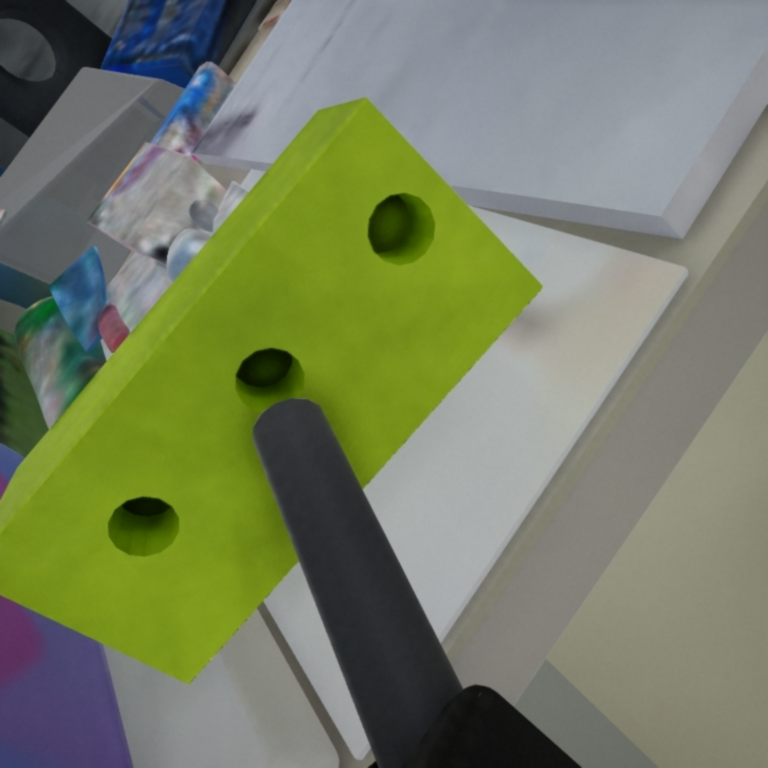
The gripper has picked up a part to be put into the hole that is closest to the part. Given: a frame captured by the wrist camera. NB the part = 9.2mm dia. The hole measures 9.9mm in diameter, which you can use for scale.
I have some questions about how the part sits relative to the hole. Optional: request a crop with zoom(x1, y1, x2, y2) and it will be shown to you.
zoom(50, 200, 520, 670)
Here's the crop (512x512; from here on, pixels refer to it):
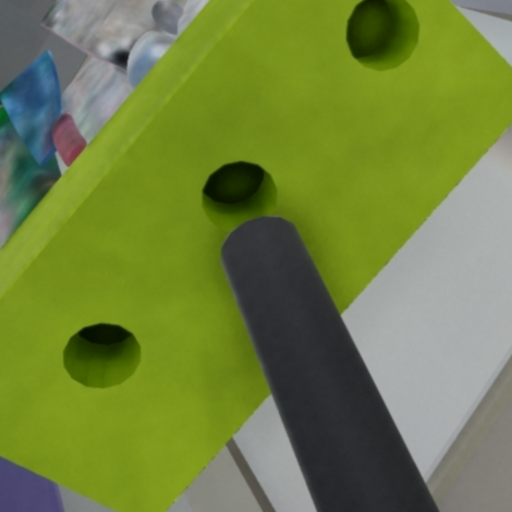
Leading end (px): [258, 242]
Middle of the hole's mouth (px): [240, 197]
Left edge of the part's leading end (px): [219, 258]
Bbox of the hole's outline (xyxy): [202, 161, 277, 232]
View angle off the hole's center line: 19.9 degrees
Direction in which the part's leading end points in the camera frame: [-0.40, -0.65, 0.65]
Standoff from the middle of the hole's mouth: 16 mm
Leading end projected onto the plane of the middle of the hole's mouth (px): [241, 197]

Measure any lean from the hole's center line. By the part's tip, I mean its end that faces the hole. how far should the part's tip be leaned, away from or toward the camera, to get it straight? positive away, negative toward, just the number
+24.8°

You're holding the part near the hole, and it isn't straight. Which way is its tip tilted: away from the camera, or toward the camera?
toward
